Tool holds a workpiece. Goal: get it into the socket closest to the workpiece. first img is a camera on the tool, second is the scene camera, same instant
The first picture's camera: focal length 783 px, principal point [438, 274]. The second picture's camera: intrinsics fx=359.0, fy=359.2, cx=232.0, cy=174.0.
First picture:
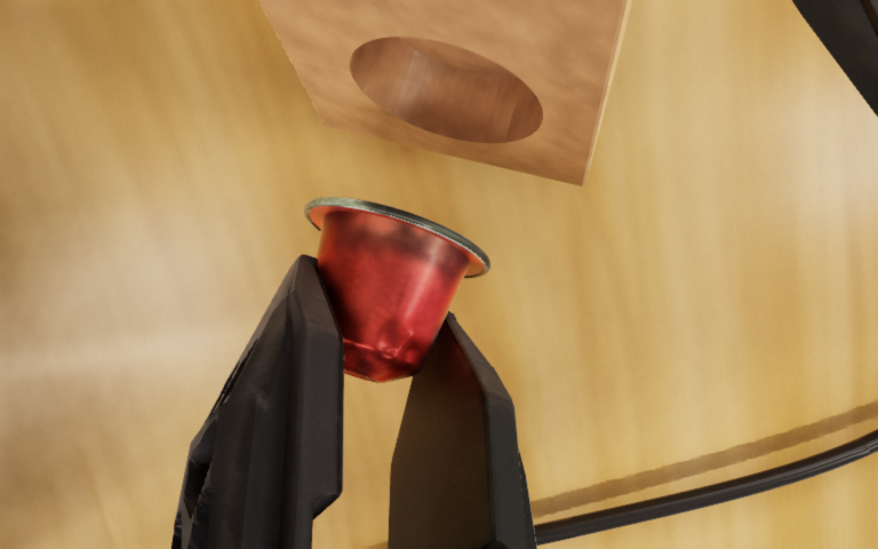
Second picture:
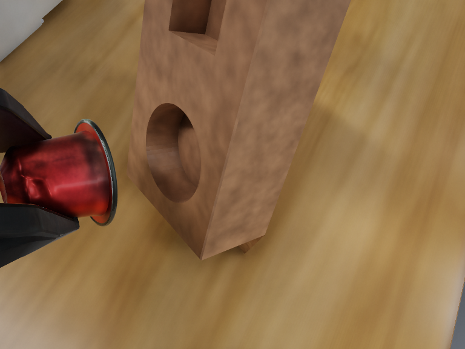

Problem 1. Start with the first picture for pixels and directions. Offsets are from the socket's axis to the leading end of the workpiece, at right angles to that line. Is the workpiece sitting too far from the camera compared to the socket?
Yes
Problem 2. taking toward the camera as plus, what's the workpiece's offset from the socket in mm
-4.1 mm
